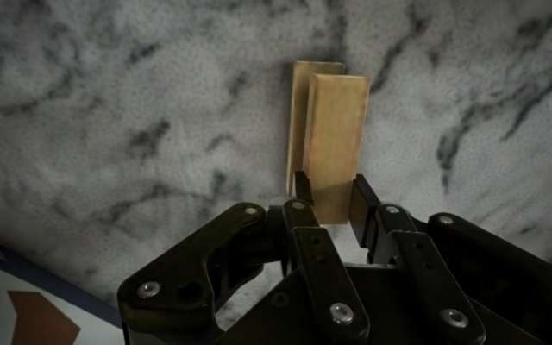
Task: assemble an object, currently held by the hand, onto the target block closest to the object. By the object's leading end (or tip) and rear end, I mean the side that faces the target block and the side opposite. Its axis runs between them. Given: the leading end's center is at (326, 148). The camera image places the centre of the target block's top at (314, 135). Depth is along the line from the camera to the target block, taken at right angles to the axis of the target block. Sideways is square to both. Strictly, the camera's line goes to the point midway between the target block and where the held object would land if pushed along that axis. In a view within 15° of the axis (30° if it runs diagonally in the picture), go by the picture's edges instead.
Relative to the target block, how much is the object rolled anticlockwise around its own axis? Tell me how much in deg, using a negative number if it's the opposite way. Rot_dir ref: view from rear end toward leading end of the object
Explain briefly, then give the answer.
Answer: Across its leading end, its midline runs from (303, 148) to (349, 149)
Matched to the target block, that would run from (303, 148) to (349, 148)
So it's rolled about 1° clockwise
Final answer: -1

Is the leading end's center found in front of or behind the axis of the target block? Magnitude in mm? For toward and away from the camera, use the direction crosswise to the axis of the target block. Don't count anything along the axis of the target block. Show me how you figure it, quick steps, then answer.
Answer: Leading end at (326, 148), target block at (314, 135)
Gap along the axis ≈ 8.2 mm
Pushed straight on, it lands at (324, 143)
Its miss has a component of 12.0 px away from the viewer
Scale that way ≈ 1.74 px/mm
Offset = 12.0 / 1.74 = 6.9 mm
Final answer: behind, 6.9 mm

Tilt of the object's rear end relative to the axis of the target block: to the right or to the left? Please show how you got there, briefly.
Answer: Leading end at (326, 148)
10 mm back along its center line: (332, 154)
If it were straight, that would be at (330, 155)
The difference has a component of 1.2 px to the right
At about 2.06 px/mm, that's 1.2 / 2.06 = 0.6 mm
Its rear end leans asin(0.6 / 10) = 3° that way, so its leading end points to the left
Final answer: right
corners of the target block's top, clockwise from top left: (295, 61), (345, 63), (330, 197), (287, 197)
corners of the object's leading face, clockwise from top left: (310, 73), (360, 75), (340, 211), (298, 211)
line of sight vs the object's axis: 23°
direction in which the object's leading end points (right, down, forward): [-0.10, -0.37, 0.92]
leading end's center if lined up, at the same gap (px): (316, 140)
